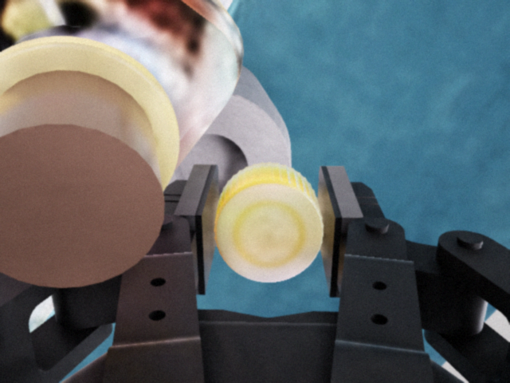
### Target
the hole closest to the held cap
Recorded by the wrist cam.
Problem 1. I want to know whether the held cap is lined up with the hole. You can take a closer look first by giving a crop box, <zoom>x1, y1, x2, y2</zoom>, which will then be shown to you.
<zoom>120, 10, 420, 310</zoom>
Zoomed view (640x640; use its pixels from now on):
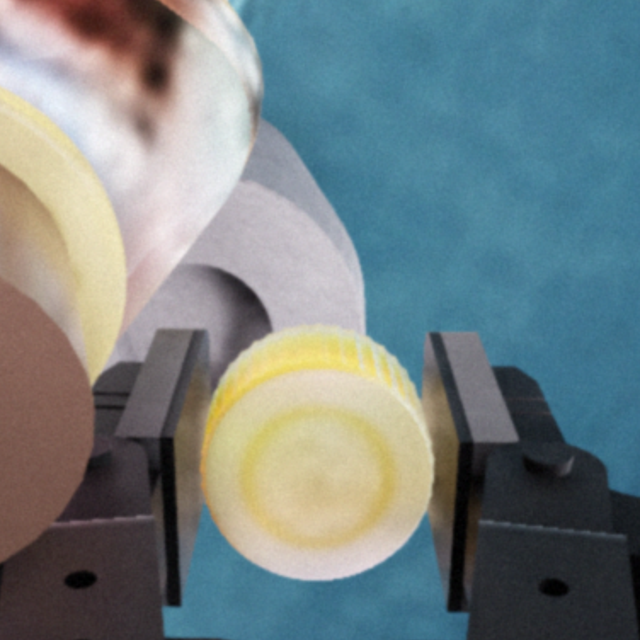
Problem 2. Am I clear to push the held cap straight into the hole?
Not yet. Swing the held cap's back end 2° left and 4° farther from the camera, pivoting on its leading end. Move the held cap 23.3 mm left and 13.7 mm farther from the camera. Then guide it straight in.
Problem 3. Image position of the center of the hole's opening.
(194, 341)
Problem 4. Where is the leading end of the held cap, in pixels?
(315, 427)
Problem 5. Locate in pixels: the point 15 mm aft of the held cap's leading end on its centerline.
(317, 464)
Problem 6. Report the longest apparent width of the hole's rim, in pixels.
160 px
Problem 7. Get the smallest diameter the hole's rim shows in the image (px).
149 px
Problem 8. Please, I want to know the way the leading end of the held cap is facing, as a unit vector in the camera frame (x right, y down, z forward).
[0.00, -0.29, 0.96]
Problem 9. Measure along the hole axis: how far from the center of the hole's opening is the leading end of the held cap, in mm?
62.5 mm
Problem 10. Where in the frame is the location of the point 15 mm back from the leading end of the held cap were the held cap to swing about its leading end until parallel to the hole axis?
(311, 469)
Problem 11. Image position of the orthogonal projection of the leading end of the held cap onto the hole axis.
(136, 467)
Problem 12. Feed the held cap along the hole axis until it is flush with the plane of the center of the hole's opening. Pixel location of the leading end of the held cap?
(326, 310)
